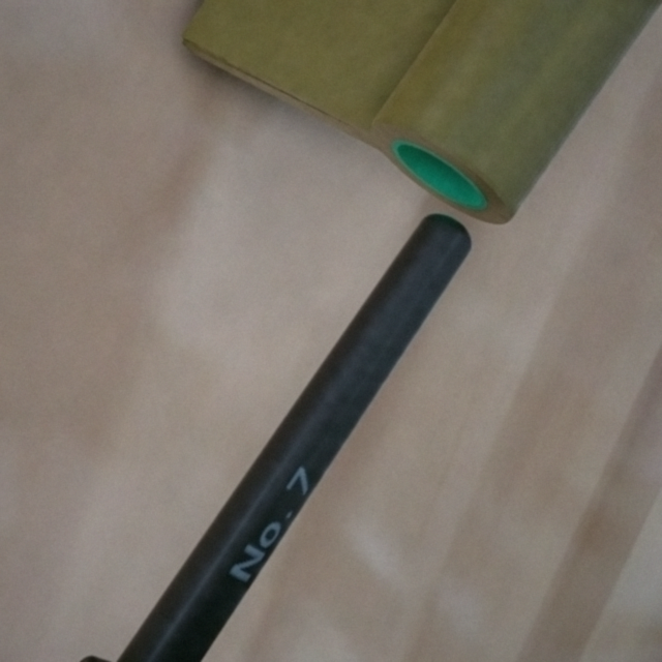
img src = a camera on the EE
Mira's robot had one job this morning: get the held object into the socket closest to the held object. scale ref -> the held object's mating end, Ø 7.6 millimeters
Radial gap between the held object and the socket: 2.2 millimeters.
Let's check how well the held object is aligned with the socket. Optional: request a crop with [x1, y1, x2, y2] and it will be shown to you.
[240, 90, 600, 450]
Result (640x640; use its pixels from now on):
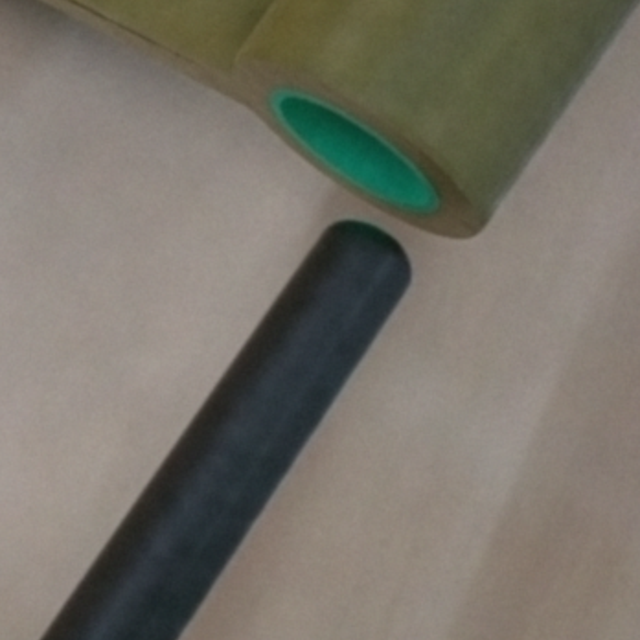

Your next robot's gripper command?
Swing the held object's tail end 8° farther from the camera, pivoting on its leading end. Shift the held object 4.8 mm left. Then guide it straight in.

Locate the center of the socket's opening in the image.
(353, 152)

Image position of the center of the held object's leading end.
(382, 234)

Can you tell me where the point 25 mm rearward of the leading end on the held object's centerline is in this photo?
(179, 536)

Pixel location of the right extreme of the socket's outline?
(427, 203)

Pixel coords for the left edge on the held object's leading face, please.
(340, 207)

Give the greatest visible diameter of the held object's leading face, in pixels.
99 px

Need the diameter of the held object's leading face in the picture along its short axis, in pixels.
36 px

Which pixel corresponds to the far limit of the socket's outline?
(342, 172)

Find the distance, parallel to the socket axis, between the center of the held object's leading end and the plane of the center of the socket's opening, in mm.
3.2 mm

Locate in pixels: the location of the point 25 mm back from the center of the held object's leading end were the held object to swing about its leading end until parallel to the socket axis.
(174, 534)

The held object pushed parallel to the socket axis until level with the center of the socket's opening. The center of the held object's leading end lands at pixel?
(408, 196)
